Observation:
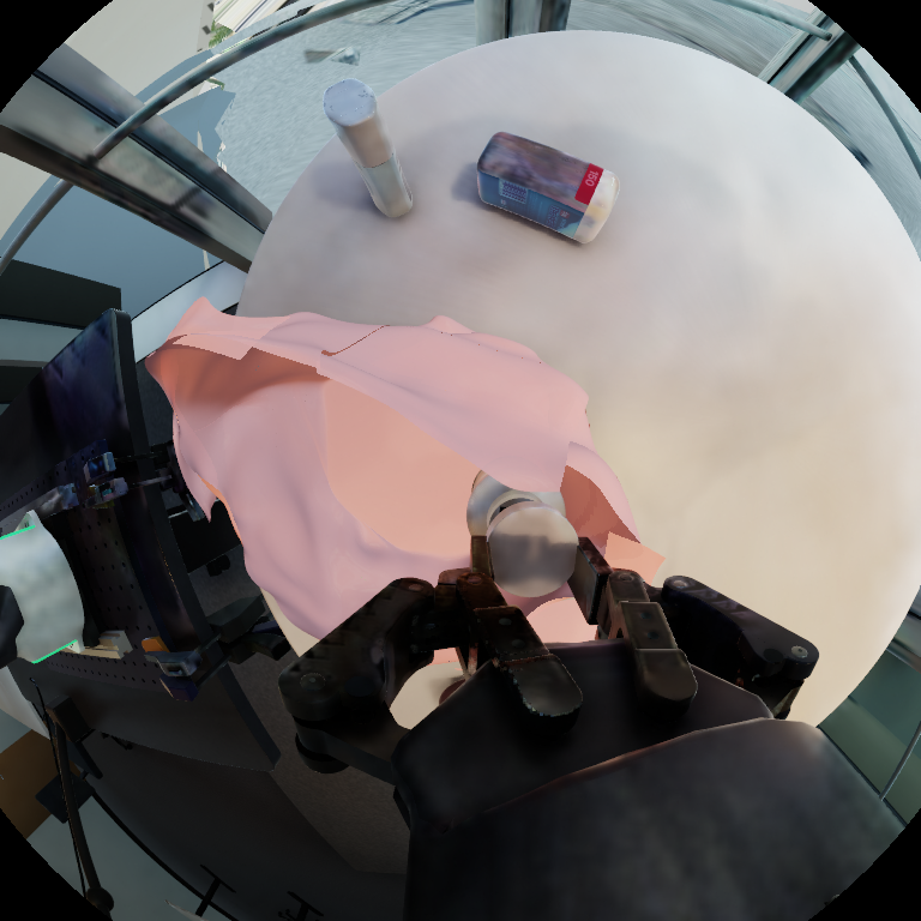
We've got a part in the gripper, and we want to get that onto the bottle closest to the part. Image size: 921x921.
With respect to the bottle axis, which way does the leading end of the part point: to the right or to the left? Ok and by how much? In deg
1° left
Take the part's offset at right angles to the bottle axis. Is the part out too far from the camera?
Yes
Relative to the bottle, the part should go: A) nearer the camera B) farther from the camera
A
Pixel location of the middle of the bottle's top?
[519, 528]
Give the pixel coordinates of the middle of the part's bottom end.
[529, 545]
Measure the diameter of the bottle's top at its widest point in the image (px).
63
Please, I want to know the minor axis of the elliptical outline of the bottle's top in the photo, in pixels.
59
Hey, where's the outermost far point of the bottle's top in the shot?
[529, 556]
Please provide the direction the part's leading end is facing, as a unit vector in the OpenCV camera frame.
[0.05, -0.11, 0.99]
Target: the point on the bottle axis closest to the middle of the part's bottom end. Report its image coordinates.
[524, 543]
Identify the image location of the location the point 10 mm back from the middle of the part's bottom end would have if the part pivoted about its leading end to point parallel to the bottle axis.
[531, 552]
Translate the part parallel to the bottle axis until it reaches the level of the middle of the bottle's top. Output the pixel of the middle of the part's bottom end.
[524, 530]
